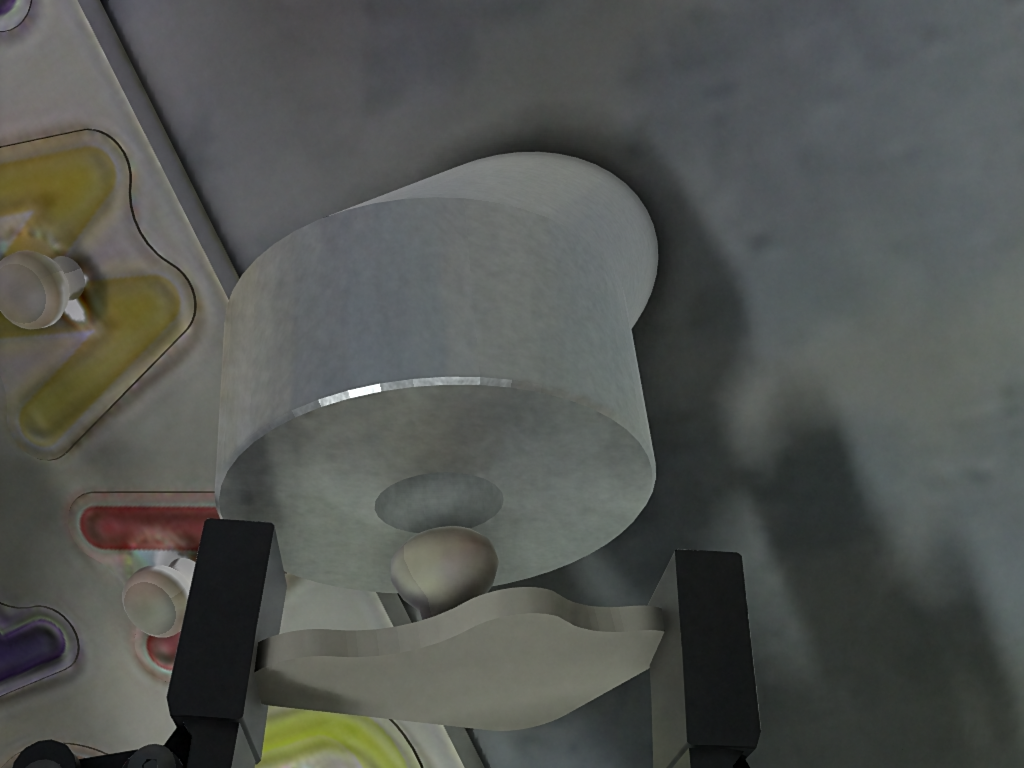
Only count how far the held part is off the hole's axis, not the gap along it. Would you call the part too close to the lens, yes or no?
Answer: No

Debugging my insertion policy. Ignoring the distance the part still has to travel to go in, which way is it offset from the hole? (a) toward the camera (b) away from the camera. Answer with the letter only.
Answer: b

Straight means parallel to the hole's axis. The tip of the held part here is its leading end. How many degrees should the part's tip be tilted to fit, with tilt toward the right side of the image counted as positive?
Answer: 5°

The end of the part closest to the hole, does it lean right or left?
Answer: It leans left.
